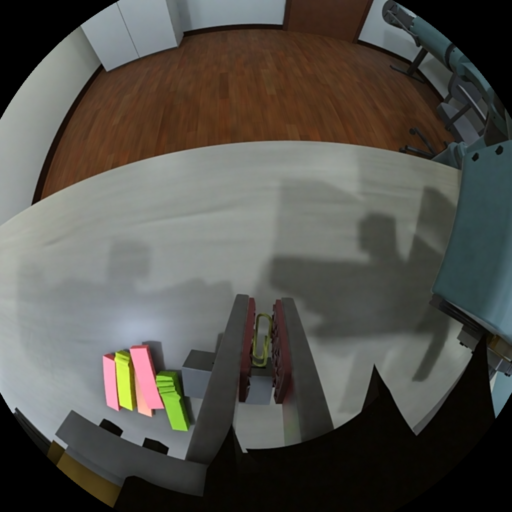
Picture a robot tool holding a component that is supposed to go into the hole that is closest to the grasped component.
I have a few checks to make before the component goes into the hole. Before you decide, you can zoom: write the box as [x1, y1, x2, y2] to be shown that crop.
[210, 300, 310, 400]
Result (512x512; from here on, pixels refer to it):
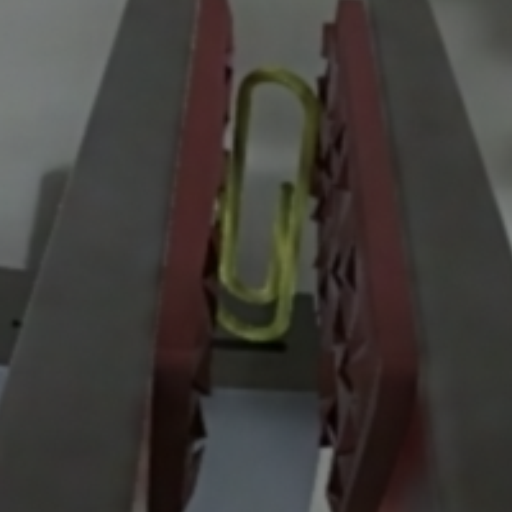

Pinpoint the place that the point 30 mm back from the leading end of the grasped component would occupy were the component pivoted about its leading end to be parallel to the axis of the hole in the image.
(273, 56)

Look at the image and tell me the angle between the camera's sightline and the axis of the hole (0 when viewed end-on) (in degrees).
54°

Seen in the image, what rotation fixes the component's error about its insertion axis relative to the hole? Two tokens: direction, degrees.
anticlockwise 26

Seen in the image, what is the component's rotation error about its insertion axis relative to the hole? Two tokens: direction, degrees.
clockwise 26

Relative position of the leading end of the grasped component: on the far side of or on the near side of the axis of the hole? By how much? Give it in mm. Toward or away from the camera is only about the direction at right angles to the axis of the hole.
near side, 1.8 mm

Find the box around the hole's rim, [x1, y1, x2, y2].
[194, 337, 288, 352]

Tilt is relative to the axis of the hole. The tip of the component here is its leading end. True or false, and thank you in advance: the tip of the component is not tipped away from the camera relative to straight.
False

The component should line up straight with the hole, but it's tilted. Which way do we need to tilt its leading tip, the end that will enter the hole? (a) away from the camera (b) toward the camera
b

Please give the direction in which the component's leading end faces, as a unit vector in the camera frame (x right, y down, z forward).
[-0.07, 0.94, 0.32]

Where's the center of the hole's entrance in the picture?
(241, 345)

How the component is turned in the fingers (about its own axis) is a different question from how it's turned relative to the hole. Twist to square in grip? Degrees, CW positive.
-24°

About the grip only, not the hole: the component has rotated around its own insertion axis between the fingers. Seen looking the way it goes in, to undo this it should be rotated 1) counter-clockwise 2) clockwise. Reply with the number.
1

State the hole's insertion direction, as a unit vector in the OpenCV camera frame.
[-0.08, 0.99, 0.08]

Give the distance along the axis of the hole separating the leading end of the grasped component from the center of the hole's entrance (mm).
2.6 mm

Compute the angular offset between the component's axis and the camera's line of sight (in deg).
40°

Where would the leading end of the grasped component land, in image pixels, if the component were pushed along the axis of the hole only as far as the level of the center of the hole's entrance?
(241, 355)
